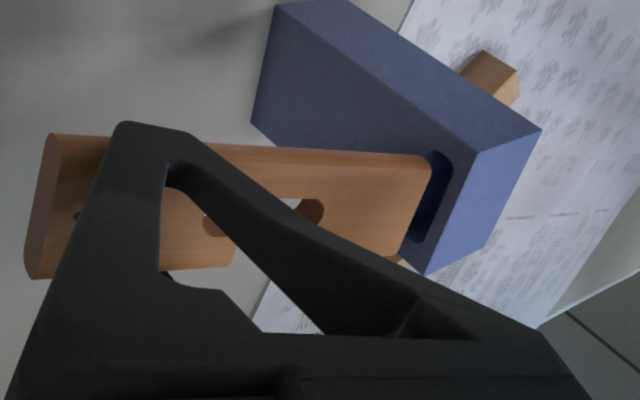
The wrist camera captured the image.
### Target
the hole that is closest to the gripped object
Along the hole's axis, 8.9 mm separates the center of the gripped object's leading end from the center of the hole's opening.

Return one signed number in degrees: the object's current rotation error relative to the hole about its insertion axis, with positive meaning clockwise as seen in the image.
-6

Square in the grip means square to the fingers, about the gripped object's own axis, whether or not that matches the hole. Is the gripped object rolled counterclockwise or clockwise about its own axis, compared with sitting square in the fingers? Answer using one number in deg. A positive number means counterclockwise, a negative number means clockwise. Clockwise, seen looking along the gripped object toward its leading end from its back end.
10

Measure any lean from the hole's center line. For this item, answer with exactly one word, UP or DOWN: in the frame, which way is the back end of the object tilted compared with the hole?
UP

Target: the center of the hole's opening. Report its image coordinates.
(425, 198)

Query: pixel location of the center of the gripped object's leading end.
(403, 206)

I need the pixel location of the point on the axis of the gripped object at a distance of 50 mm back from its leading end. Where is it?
(241, 207)

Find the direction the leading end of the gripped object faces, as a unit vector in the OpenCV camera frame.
[0.76, 0.00, 0.65]

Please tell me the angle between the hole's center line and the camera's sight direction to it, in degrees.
43°

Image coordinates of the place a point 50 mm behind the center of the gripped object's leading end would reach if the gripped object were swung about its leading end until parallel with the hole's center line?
(248, 267)

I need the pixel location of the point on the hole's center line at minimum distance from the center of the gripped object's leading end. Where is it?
(403, 207)

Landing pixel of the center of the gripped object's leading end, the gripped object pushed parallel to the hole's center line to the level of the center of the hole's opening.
(425, 197)

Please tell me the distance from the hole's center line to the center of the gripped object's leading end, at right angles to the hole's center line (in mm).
0.3 mm
